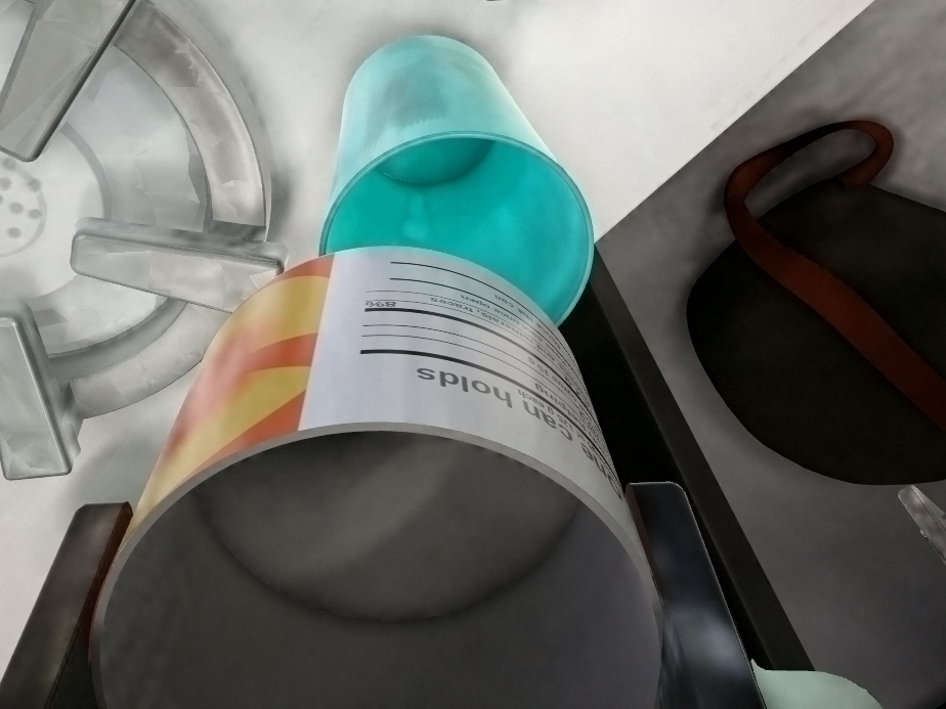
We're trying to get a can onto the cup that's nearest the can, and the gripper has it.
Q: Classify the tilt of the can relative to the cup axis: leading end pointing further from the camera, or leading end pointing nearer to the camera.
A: Further
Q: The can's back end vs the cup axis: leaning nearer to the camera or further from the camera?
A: Nearer
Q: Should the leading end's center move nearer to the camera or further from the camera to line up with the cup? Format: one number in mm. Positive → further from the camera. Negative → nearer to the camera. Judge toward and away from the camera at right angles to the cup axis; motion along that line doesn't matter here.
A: -17.3
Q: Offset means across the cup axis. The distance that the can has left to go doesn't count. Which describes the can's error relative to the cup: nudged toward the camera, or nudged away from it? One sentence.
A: It's nudged away from the camera.
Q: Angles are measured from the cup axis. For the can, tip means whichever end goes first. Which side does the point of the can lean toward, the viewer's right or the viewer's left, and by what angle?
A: The viewer's right, 3°
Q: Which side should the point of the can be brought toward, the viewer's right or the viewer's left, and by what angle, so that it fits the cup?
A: The viewer's left, 3°
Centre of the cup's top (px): (457, 260)
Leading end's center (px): (389, 429)
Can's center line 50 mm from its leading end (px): (381, 647)
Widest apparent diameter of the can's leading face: 395 px
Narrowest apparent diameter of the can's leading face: 348 px
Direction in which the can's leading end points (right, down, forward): [-0.01, -0.31, 0.95]
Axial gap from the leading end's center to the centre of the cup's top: 21.0 mm
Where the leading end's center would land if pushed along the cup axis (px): (383, 353)
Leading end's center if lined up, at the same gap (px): (473, 328)
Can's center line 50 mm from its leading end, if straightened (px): (414, 701)
